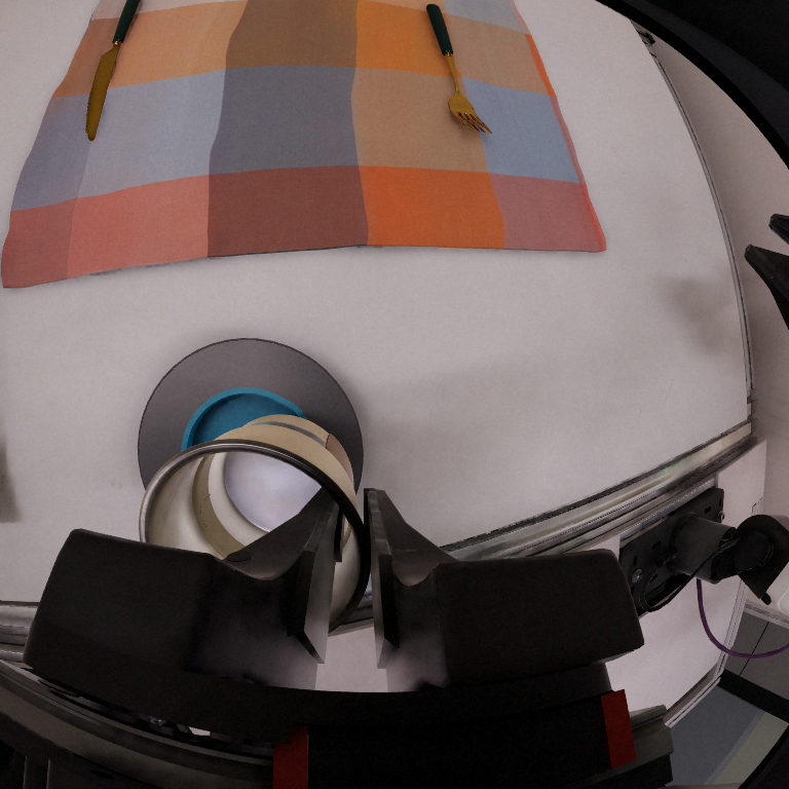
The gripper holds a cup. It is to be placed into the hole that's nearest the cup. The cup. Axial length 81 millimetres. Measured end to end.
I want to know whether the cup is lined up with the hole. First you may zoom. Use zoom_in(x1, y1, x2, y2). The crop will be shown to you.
zoom_in(110, 300, 460, 650)
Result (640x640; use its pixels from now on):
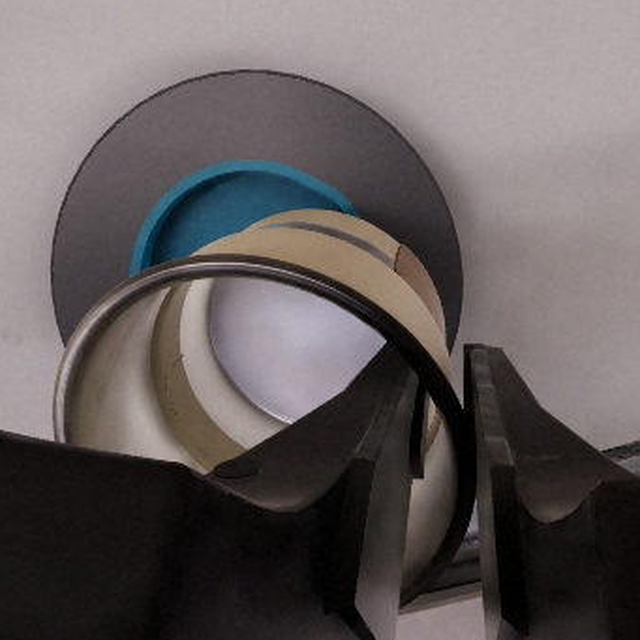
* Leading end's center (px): [319, 326]
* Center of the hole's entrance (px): [251, 287]
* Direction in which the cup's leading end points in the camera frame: [-0.11, -0.12, 0.99]
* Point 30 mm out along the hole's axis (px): [241, 307]

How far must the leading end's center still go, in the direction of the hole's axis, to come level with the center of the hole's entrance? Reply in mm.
Can't tell exactly when looking along the axis: about 0 to 20 mm. A look from the side would settle it.
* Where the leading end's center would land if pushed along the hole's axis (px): [319, 315]
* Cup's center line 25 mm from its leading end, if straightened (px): [320, 348]

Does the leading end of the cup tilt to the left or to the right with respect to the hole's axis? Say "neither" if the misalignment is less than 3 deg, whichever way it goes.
Right

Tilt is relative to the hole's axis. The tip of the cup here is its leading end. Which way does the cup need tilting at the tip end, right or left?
Left

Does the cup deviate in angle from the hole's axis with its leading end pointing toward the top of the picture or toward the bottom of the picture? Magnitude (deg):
6.6 deg up

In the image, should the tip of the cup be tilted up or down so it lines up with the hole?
down

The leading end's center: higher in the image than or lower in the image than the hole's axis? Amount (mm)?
8.7 mm lower

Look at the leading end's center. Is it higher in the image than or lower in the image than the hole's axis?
Lower
